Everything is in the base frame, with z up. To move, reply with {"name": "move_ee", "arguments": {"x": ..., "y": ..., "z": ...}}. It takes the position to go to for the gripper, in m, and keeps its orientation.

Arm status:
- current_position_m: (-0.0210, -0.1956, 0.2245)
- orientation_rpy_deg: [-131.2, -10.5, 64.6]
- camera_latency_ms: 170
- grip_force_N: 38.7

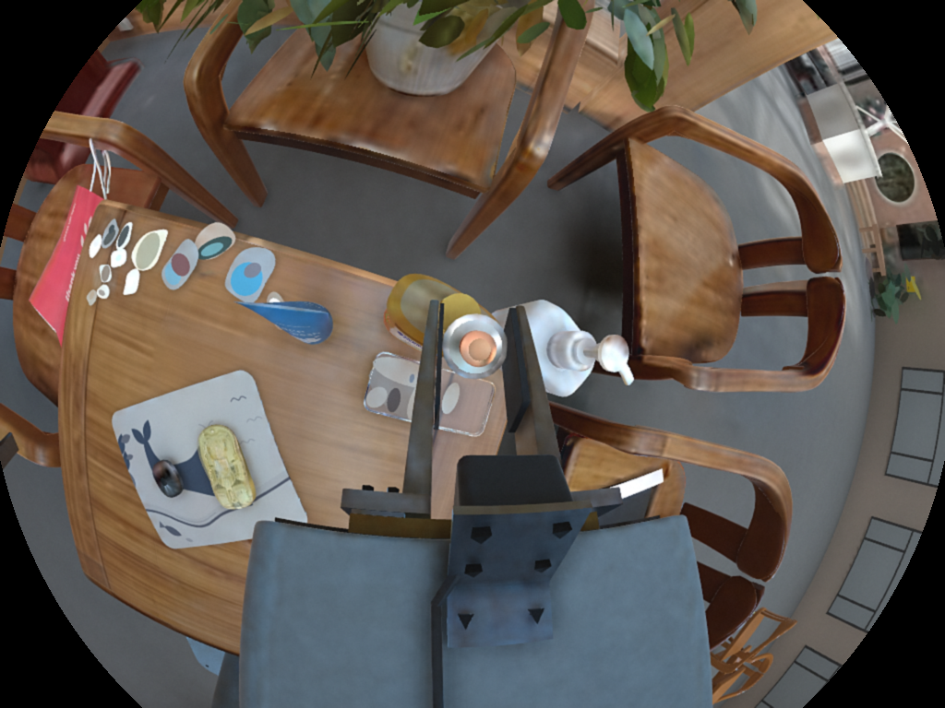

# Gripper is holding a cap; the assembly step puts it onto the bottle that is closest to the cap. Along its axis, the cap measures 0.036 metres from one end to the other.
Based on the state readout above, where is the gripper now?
(-0.0210, -0.1956, 0.2245)
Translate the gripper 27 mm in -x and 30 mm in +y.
{"name": "move_ee", "arguments": {"x": -0.0480, "y": -0.1656, "z": 0.2245}}
